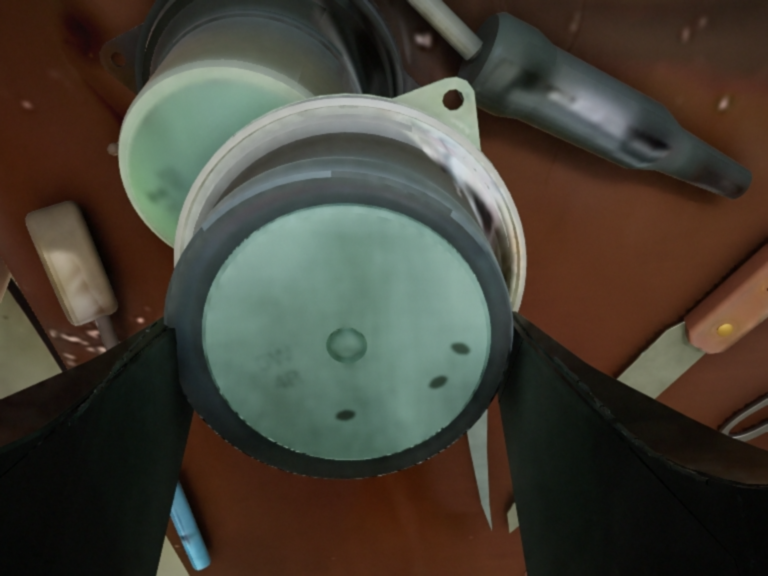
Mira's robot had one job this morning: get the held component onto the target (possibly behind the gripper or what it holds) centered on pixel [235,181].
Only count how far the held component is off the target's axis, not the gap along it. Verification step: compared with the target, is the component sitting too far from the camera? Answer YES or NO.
YES
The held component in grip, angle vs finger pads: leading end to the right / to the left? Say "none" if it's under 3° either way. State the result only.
none
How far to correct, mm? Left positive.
30.2 mm
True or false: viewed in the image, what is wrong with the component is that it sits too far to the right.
True
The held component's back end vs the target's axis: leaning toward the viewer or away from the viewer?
Toward
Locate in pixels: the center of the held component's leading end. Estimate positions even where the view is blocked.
(351, 266)
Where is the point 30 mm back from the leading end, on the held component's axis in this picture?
(346, 330)
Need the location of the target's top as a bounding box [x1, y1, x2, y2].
[116, 70, 351, 275]
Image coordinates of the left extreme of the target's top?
(116, 150)
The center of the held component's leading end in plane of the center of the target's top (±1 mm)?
No
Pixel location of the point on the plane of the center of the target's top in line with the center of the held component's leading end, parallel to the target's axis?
(357, 220)
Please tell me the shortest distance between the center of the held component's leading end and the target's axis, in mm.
30.3 mm
